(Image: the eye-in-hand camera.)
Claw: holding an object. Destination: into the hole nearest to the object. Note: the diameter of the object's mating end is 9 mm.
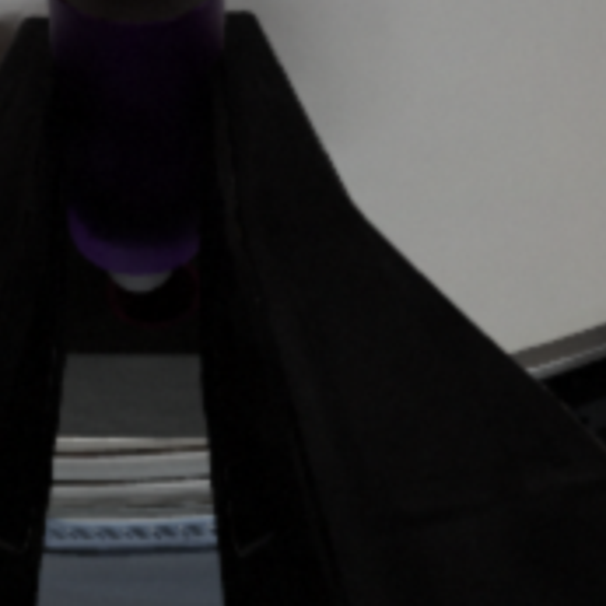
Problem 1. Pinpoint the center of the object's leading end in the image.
(140, 275)

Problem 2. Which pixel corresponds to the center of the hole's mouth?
(155, 290)

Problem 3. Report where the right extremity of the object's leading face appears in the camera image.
(167, 272)

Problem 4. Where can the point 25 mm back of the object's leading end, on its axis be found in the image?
(138, 170)

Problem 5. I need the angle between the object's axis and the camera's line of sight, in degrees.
32

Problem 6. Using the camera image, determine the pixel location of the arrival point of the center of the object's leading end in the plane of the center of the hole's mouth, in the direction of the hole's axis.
(142, 291)

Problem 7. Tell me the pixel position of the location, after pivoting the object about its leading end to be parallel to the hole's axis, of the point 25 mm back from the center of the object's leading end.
(126, 168)

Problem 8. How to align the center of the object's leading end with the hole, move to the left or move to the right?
Right

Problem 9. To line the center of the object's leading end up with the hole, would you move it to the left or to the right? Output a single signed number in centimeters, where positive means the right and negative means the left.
0.18

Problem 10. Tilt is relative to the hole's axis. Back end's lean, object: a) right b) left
a
